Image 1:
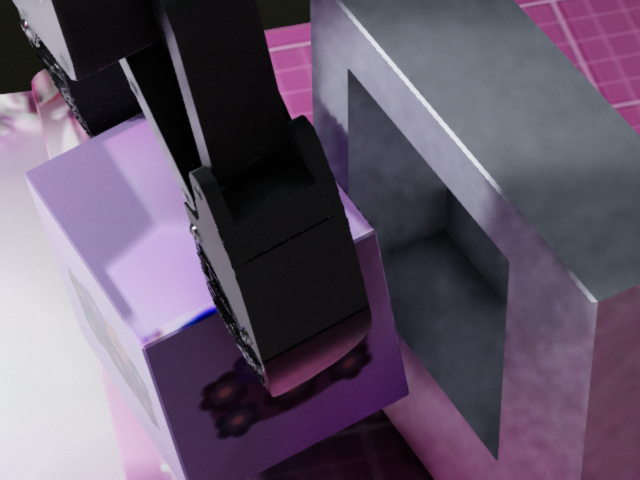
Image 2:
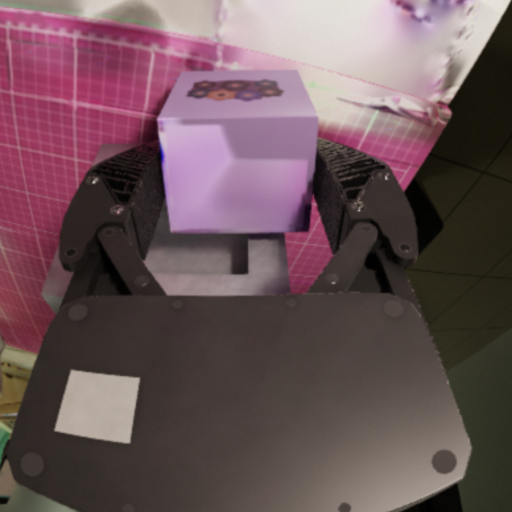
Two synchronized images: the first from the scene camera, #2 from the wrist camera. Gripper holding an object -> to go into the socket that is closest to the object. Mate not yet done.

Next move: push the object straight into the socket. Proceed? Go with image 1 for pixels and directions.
Not yet. Tilt the object's rear end 5.7° toward the top of the picture and 6.5° toward the viewer, pivoting on its leading end. Move the object 17.1 mm toward the bottom of the picture and 29.4 mm toward the viewer. Then guide it straight in.

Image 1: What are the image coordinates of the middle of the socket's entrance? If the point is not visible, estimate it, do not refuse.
(423, 265)

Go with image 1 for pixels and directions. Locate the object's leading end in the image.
(329, 226)

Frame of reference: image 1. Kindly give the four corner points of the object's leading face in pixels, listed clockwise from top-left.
(243, 58), (380, 228), (413, 393), (284, 225)

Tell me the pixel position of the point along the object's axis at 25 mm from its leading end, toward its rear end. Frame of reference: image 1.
(240, 273)

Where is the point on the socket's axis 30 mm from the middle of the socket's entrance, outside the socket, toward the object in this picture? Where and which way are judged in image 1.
(310, 312)

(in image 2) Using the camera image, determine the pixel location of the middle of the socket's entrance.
(181, 221)

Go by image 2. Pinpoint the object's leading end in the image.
(239, 195)

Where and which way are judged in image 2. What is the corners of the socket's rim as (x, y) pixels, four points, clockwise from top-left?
(131, 179), (246, 178), (248, 274), (104, 270)

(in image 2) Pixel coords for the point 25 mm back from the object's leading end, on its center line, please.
(238, 155)

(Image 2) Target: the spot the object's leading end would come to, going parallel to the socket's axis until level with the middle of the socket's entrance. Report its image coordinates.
(240, 205)

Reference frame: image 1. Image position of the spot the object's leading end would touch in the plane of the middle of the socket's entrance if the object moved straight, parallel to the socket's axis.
(356, 215)

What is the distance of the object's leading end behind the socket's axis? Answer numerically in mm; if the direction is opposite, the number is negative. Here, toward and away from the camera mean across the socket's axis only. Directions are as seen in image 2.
7.2

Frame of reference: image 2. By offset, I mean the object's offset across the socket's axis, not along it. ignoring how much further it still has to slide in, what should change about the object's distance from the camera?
make it closer
